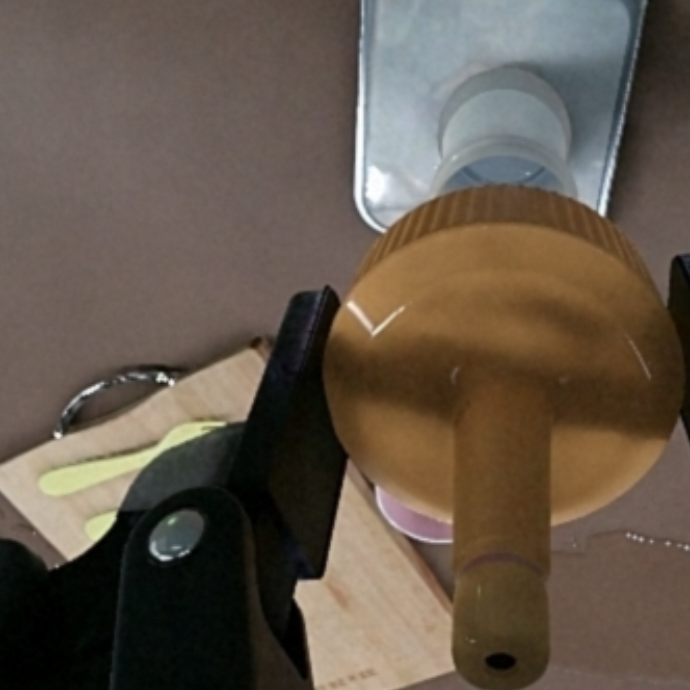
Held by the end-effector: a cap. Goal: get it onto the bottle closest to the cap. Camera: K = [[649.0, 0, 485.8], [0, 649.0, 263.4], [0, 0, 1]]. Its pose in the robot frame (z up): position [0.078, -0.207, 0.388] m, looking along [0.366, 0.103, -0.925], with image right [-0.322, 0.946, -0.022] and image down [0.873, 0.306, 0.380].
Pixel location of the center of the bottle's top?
(503, 214)

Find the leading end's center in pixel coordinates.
(502, 334)

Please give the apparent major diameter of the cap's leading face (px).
313 px

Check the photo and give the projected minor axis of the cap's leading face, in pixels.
275 px

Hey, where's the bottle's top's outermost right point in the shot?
(577, 213)

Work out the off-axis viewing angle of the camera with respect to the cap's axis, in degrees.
29°

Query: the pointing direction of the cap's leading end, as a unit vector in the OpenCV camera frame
[0.03, -0.38, 0.92]

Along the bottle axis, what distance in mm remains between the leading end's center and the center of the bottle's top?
112.9 mm

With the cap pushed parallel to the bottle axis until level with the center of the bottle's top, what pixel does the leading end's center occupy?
(502, 171)

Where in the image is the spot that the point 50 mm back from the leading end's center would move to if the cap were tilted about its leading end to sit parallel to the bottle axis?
(503, 576)

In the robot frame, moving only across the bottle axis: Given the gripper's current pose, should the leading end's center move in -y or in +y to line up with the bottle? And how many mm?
+y, 5.5 mm

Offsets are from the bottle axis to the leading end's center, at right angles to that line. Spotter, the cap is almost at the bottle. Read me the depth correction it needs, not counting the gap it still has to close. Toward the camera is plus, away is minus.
-15.1 mm

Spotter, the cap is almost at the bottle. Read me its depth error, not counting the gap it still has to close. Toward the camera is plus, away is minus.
+15.1 mm

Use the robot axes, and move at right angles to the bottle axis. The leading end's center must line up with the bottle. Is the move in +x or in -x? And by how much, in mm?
+x, 14.1 mm

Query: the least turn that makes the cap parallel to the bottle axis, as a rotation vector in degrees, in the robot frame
[0, 0, 0]

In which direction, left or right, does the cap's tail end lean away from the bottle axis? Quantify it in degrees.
0°

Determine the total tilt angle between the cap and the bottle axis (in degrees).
0°
